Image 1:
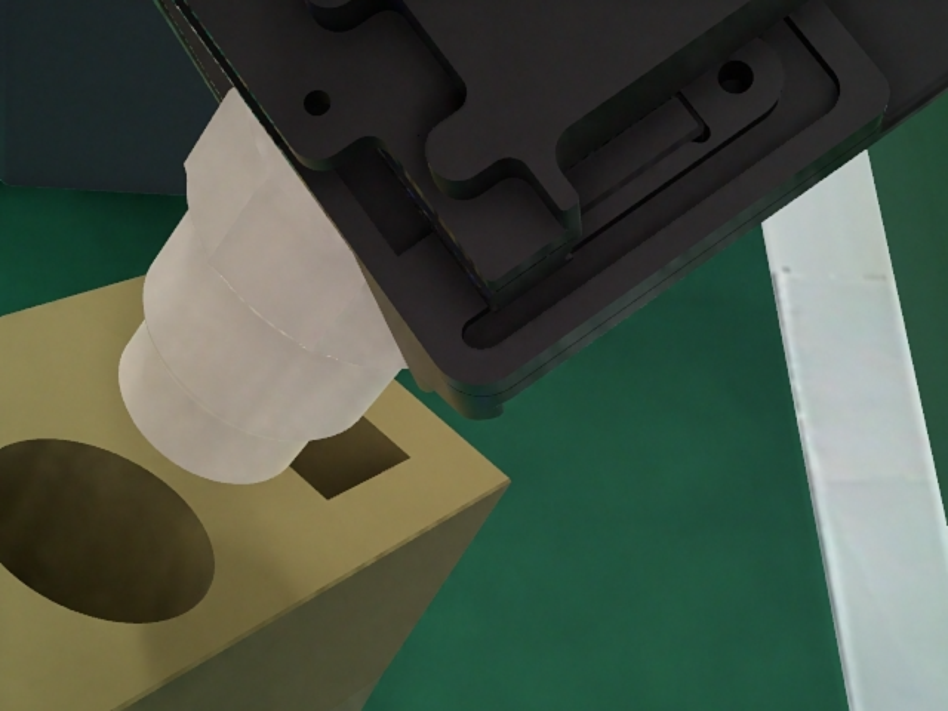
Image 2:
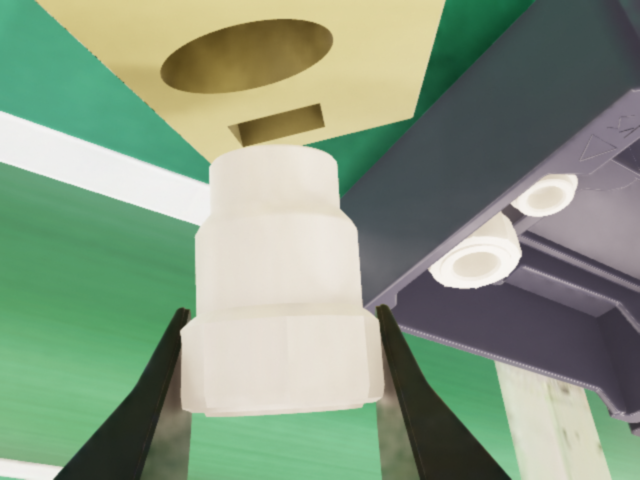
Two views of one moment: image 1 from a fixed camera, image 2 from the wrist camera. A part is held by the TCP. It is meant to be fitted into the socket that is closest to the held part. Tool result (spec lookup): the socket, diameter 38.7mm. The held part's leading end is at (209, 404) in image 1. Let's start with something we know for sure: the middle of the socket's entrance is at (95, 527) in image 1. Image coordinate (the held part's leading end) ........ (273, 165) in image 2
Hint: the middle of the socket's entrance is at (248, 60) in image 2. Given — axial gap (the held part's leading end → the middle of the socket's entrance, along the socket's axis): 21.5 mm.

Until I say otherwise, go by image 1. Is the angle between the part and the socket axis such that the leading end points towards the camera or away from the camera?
Away

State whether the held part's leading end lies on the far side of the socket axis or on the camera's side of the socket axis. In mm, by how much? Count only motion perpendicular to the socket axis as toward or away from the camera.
Far side, 11 mm

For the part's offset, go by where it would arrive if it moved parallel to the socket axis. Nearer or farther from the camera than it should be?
farther

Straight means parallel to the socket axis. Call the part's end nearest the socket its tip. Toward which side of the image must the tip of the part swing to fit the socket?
Right

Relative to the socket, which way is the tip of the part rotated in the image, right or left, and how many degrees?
Left, 6 degrees

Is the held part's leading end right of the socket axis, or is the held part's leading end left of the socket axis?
Right

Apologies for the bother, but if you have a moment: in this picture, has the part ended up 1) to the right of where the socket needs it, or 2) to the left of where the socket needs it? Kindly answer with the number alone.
1
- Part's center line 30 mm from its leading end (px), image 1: (304, 277)
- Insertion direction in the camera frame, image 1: [-0.47, 0.75, 0.46]
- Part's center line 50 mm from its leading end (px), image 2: (283, 381)
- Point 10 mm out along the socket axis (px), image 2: (258, 103)
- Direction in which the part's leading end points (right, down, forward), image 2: [-0.06, -0.98, 0.21]
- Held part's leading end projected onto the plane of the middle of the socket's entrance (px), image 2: (253, 79)
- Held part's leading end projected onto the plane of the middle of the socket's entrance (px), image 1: (152, 506)
